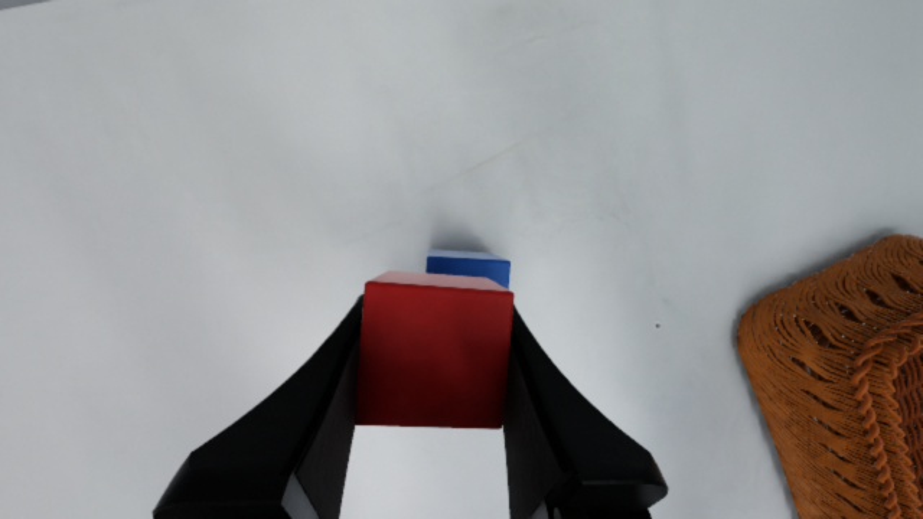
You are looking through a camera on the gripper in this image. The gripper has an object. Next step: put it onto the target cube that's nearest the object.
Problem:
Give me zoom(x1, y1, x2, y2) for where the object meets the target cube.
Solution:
zoom(280, 180, 550, 450)
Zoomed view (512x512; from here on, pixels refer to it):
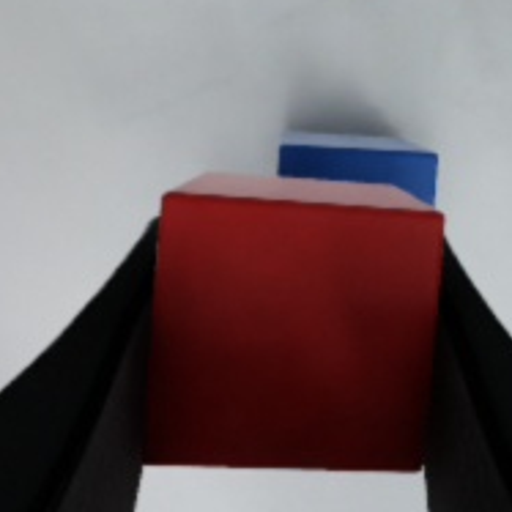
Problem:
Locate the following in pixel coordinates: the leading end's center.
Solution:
[294, 268]
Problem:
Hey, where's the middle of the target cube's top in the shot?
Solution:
[355, 227]
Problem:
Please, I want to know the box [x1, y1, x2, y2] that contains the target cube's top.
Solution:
[270, 143, 440, 306]
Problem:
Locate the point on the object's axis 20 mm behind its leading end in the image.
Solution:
[294, 291]
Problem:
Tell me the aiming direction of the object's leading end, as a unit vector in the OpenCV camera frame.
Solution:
[-0.09, -0.04, 0.99]
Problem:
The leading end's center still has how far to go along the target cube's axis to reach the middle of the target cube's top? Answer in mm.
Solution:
Unclear at this size: about 19 to 38 mm. A closer look would settle it.
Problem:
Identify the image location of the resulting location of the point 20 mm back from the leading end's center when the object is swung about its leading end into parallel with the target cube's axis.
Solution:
[296, 297]
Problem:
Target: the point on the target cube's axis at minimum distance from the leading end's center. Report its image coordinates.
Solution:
[369, 255]
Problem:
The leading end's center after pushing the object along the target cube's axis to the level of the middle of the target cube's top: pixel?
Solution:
[292, 238]
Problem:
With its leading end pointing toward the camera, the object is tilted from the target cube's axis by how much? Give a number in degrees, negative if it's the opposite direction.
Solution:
-4
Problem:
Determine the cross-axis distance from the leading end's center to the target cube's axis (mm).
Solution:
19.3
